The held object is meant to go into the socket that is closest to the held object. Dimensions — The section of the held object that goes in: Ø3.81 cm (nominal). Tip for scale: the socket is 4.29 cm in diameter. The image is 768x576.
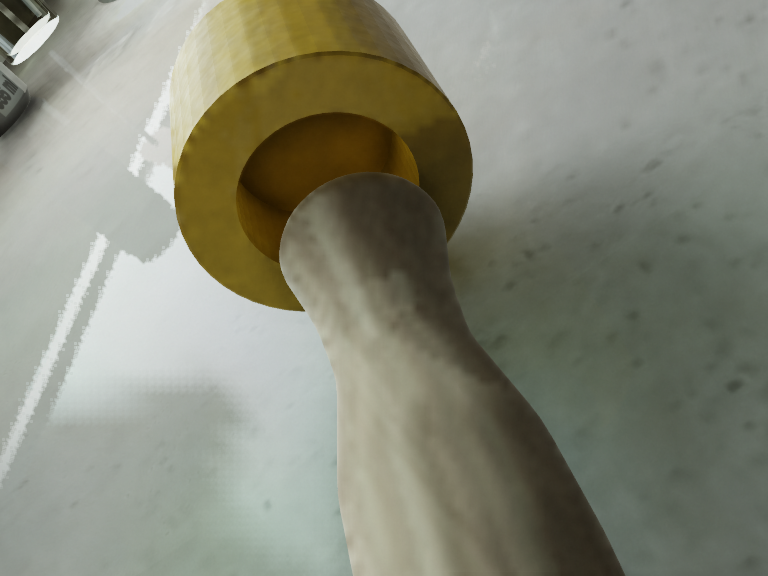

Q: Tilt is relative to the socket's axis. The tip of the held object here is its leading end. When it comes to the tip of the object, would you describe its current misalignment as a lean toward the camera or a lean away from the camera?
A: Toward

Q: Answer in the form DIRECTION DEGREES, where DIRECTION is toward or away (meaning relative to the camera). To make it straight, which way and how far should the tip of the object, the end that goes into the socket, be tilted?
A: away 3.8

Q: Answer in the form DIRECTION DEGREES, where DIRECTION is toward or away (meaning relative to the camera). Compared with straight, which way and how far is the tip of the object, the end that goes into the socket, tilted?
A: toward 3.8

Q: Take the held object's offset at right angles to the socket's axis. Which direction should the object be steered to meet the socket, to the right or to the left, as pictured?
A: It should be steered to the left.

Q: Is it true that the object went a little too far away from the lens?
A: Yes

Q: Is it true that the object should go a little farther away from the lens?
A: No
